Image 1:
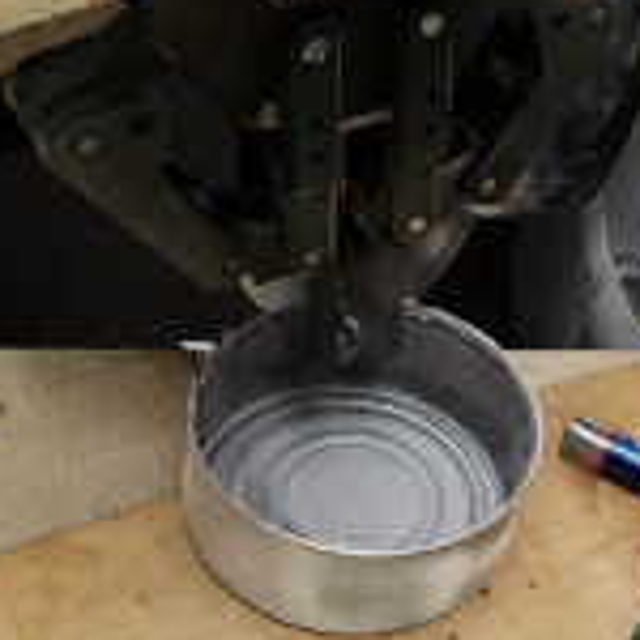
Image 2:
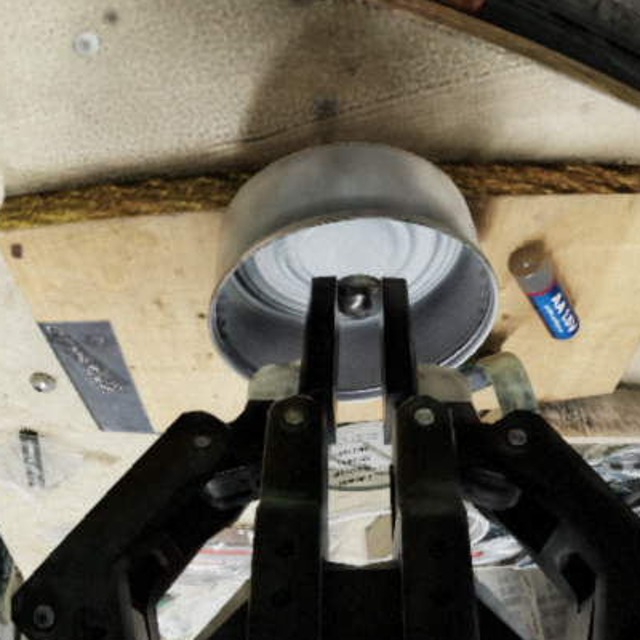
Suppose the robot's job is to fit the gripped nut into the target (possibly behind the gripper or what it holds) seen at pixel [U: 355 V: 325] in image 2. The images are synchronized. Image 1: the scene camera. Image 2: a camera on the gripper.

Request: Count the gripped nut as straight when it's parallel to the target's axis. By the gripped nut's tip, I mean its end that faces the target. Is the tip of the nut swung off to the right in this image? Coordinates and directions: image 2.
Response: Yes.
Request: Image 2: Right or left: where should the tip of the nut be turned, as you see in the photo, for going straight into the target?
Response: left
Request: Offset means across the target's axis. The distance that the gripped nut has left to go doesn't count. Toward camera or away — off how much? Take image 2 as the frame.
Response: 21 mm toward the camera.
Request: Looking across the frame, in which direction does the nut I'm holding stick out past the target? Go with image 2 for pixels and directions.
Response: To the right.
